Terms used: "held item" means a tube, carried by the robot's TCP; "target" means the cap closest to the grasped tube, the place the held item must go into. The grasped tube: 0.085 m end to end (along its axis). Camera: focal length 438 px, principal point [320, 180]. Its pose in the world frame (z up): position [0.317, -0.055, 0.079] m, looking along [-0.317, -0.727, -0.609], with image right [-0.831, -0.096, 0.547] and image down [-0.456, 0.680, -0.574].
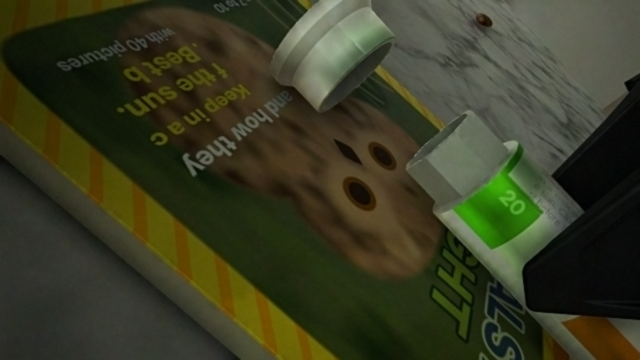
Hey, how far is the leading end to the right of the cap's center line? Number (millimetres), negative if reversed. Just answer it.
4.4

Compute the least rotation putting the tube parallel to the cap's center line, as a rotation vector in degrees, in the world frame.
[0, 1, -4]

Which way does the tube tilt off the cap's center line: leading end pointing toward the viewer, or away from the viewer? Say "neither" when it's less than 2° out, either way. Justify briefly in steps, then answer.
If it were straight, the tube would be seen about 93° from end-on
It's seen about 97° from end-on
Its back end leans 97 - 93 = 4° away from the viewer, so its leading end points toward the viewer
Answer: Toward

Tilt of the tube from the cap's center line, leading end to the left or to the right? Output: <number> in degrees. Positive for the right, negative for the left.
-1

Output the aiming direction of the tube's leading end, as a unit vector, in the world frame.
[0.91, -0.41, 0.04]

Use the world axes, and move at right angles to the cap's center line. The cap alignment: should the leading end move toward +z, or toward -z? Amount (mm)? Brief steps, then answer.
Move to the right ≈ -4.4 mm, along [-0.22, -0.35, 0.91]
Move away from the viewer ≈ 0.4 mm, along [-0.43, -0.81, -0.41]
z: -4.4 × 0.91 + 0.4 × -0.41 = -4.2 mm
Answer: 4.2 mm -z

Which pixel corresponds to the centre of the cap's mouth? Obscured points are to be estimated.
[357, 76]

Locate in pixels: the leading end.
[437, 139]

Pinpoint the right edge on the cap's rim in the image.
[392, 42]

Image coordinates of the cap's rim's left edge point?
[323, 108]

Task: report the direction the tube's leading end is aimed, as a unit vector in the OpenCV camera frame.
[-0.69, -0.72, -0.01]

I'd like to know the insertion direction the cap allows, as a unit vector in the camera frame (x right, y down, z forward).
[-0.67, -0.74, 0.05]

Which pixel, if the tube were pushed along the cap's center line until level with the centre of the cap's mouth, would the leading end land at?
[368, 65]

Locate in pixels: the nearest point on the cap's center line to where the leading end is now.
[424, 150]
